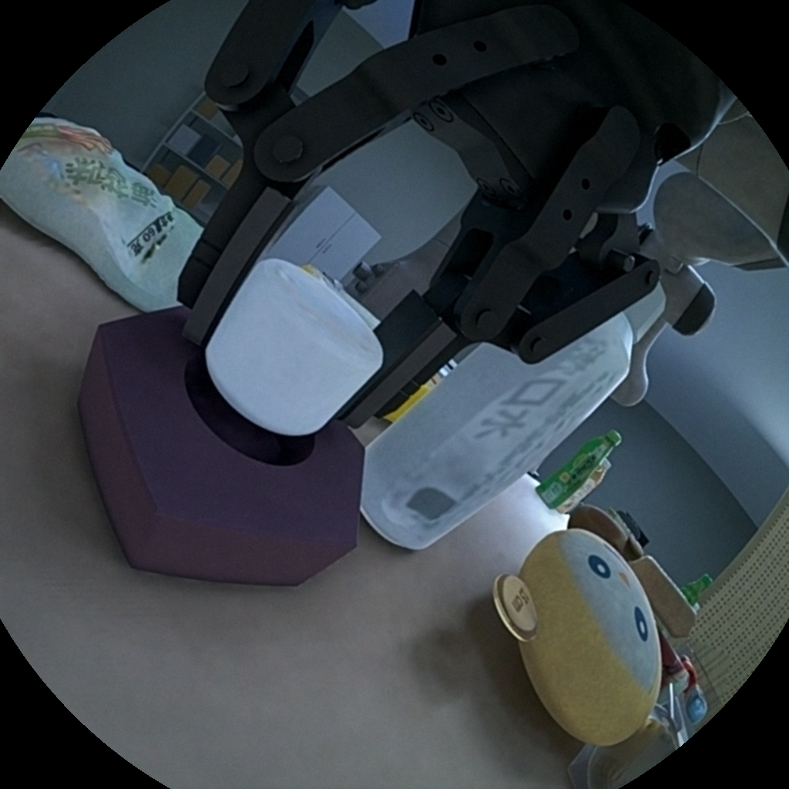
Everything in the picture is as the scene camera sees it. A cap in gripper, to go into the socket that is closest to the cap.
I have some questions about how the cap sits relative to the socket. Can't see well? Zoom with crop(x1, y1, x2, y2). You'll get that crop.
crop(80, 300, 370, 590)
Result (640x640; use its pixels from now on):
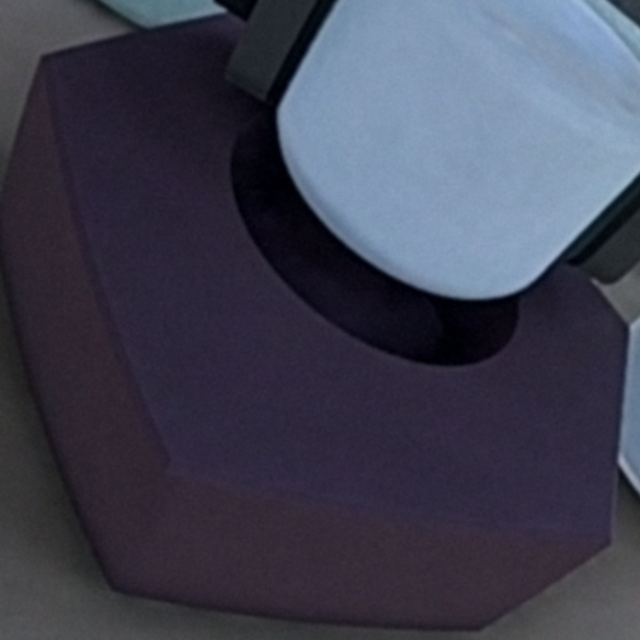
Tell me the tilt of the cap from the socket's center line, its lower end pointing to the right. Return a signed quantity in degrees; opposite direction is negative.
1
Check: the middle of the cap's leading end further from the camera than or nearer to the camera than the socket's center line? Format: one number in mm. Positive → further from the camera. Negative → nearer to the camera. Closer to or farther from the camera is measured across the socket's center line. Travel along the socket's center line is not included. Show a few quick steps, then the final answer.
Lower end at [415, 174], socket at [384, 222]
Gap along the axis ≈ 3.6 mm
Pushed straight in, it lands at [398, 195]
Its miss has a component of 29.6 px further from the camera
Scale that way ≈ 4.32 px/mm
Offset = 29.6 / 4.32 = 6.9 mm
So: 6.9
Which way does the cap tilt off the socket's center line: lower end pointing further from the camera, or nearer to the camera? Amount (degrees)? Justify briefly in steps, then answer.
Lower end at [415, 174]
20 mm back along its center line: [515, 47]
If it were straight, that would be at [521, 46]
The difference has a component of 3.6 px nearer to the camera
At about 2.18 px/mm, that's 3.6 / 2.18 = 1.7 mm
Its top leans asin(1.7 / 20) = 5° that way, so its lower end points further from the camera
So: 5° further
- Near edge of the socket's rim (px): [318, 314]
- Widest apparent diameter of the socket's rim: 342 px
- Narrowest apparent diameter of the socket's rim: 186 px
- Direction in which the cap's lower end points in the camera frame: [-0.69, 0.65, 0.31]
